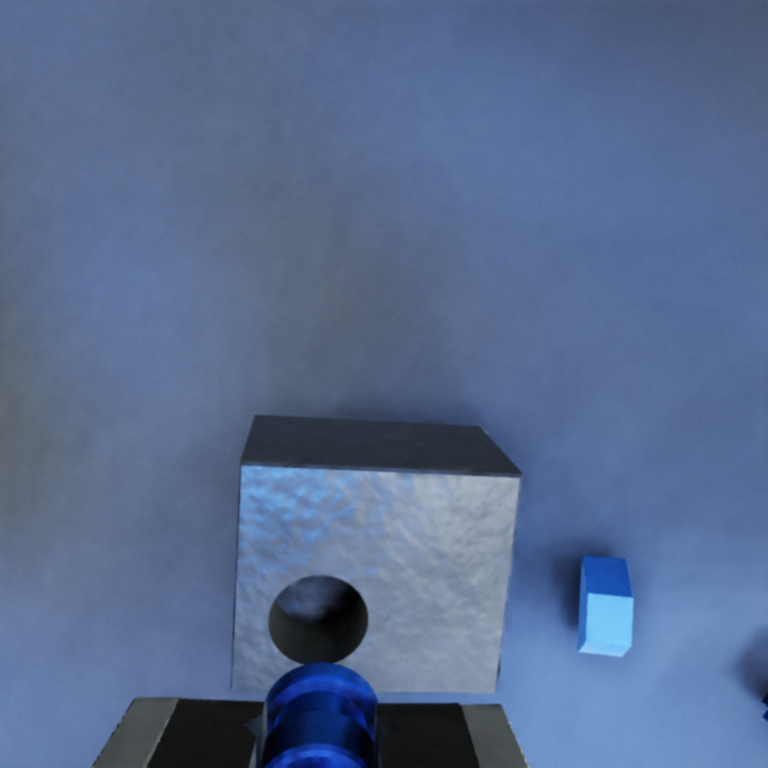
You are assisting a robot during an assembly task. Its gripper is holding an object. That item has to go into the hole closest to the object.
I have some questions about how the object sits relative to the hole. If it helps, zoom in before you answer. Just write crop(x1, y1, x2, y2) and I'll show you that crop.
crop(160, 470, 450, 760)
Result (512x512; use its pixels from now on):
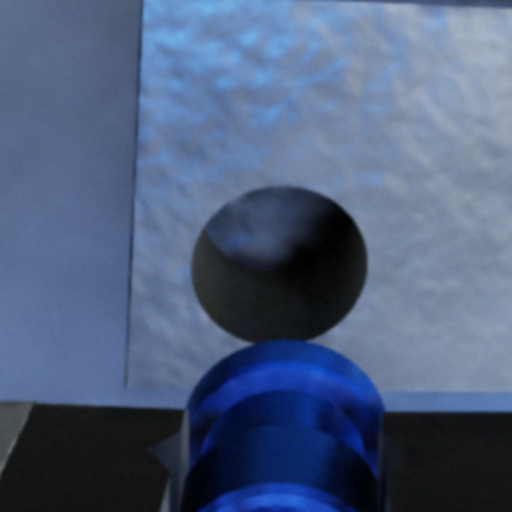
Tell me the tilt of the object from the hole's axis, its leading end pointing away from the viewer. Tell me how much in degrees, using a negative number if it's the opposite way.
1
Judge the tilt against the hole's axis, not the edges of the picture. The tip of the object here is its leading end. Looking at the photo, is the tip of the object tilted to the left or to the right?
To the right.
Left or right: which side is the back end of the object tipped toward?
Left
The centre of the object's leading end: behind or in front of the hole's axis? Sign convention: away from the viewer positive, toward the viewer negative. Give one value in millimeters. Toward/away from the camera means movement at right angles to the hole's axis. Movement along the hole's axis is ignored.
-1.6
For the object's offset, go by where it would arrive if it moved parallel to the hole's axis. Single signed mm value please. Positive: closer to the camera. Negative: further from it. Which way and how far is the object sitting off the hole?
1.6
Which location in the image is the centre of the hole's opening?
(279, 267)
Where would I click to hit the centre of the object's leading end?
(285, 428)
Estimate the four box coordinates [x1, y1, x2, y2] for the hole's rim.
[190, 185, 367, 346]
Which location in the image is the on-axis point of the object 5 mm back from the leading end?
(282, 474)
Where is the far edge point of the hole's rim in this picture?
(281, 346)
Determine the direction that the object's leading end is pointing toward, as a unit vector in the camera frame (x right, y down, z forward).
[-0.04, -0.18, 0.98]
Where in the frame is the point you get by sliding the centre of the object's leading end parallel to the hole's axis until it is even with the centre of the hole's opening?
(281, 251)
